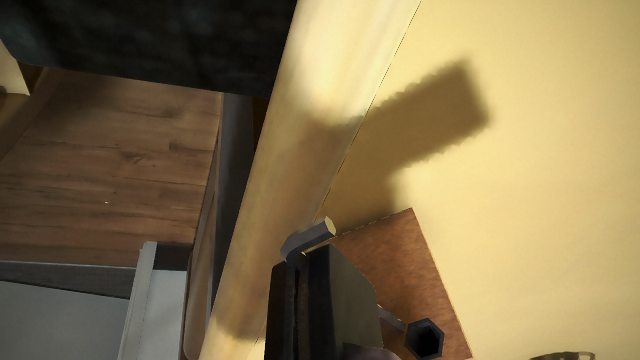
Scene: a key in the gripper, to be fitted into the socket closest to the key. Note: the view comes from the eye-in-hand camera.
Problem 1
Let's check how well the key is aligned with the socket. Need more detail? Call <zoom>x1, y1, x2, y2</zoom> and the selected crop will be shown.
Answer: <zoom>340, 220, 480, 360</zoom>
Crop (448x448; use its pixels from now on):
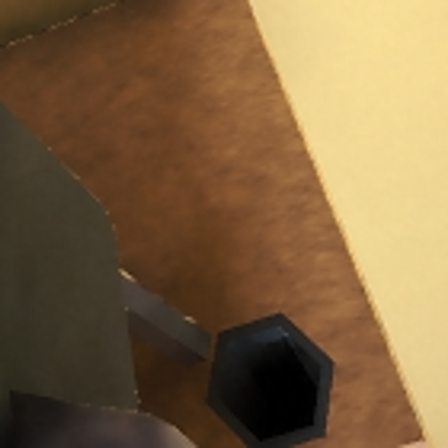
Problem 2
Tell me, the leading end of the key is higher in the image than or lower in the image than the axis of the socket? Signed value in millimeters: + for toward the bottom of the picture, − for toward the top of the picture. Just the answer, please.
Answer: -4.0
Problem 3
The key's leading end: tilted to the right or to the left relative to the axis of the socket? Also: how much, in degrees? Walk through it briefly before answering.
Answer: Leading end at [191, 344]
10 mm back along its center line: [146, 314]
If it were straight, that would be at [162, 307]
The difference has a component of 17.1 px to the left
At about 10.75 px/mm, that's 17.1 / 10.75 = 1.6 mm
Its rear end leans asin(1.6 / 10) = 9° that way, so its leading end points to the right
So: 9° right
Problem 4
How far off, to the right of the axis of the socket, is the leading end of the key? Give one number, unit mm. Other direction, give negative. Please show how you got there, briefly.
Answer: Leading end at [191, 344], socket at [269, 382]
Gap along the axis ≈ 1.6 mm
Pushed straight in, it lands at [195, 349]
Its miss has a component of 68.3 px to the left
Scale that way ≈ 10.42 px/mm
Offset = 68.3 / 10.42 = 6.6 mm
So: -6.6
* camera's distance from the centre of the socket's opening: 13.3 cm
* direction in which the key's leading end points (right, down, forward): [0.54, 0.52, 0.66]
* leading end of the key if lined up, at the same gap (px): [265, 377]
